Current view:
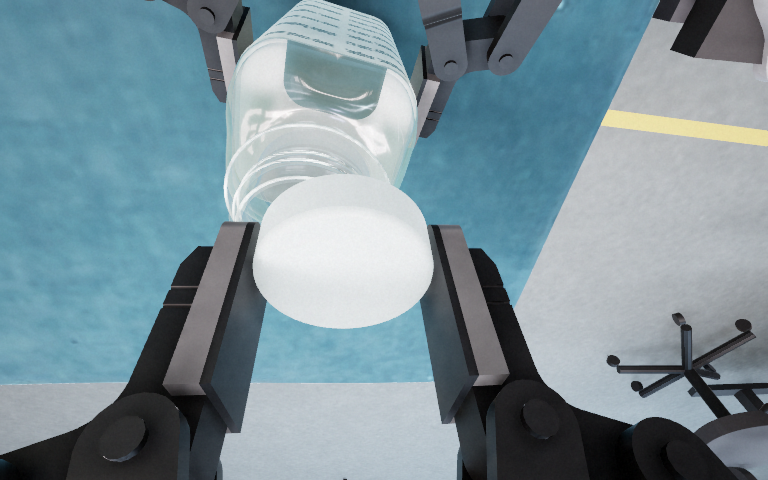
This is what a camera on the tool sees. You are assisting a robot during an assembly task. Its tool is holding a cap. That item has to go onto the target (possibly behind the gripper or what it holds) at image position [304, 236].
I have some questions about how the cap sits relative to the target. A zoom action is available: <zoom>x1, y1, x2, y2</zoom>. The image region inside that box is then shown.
<zoom>140, 100, 520, 480</zoom>
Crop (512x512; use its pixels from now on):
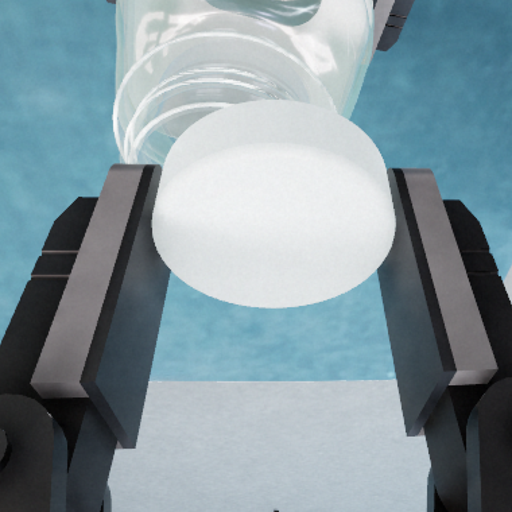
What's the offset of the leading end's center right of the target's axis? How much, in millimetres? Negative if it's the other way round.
9.8
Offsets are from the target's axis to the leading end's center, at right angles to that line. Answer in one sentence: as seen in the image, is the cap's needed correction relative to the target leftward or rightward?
Its needed correction is leftward.
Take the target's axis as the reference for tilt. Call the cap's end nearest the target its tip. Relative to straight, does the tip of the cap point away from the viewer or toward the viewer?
toward
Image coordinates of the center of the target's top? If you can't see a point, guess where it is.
(221, 183)
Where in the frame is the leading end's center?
(277, 192)
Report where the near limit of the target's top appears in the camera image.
(226, 102)
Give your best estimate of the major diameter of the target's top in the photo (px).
187 px
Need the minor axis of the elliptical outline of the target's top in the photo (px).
142 px
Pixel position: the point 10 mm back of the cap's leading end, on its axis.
(276, 235)
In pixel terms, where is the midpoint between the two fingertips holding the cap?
(276, 225)
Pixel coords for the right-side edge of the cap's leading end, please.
(383, 202)
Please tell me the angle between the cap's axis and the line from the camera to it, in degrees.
44°
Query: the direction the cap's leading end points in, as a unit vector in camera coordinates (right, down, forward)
[-0.07, -0.69, 0.72]
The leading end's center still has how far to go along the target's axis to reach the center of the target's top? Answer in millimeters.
1.7 mm
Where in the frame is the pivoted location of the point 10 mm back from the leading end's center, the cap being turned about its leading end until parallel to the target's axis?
(275, 232)
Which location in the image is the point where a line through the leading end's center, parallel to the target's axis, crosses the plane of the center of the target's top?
(277, 186)
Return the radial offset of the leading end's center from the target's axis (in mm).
9.8 mm
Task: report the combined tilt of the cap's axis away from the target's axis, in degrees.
5°
